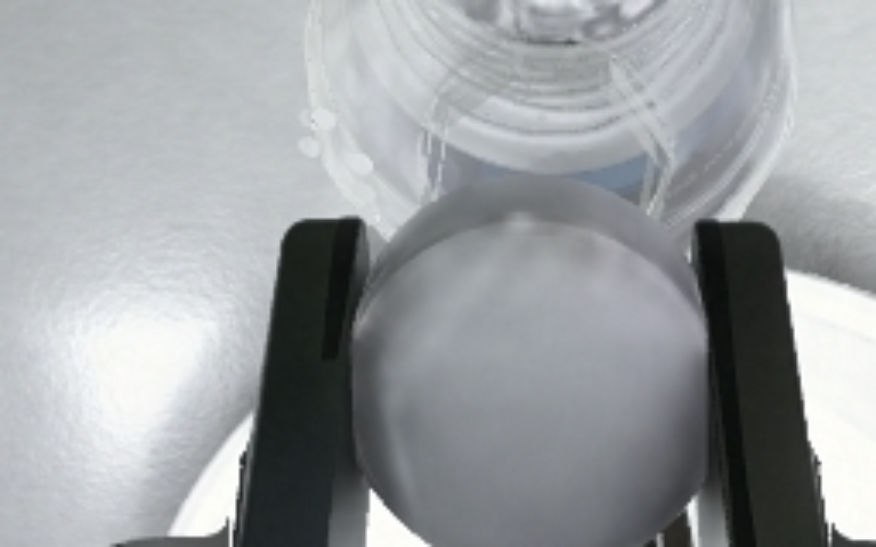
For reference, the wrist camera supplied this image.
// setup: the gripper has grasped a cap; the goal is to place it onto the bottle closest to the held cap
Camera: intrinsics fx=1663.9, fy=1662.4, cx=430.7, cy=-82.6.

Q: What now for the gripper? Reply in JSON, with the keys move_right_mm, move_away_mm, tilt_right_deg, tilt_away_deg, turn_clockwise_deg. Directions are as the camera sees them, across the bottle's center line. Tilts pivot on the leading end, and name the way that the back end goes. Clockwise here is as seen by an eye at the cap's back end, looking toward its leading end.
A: {"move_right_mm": 0.3, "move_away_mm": -6.8, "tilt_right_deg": 0, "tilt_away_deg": 1, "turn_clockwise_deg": 0}

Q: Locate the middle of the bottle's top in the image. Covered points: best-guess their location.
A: (542, 187)

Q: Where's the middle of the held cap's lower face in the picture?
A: (533, 340)

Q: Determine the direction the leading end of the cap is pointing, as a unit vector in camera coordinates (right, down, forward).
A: [0.07, -0.16, 0.98]

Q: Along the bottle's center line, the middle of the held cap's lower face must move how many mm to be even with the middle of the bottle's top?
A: 18.7 mm

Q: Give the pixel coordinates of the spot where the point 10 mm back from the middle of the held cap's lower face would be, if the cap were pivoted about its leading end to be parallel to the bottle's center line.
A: (530, 394)

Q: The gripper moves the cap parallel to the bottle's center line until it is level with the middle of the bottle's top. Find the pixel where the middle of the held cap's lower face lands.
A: (537, 255)
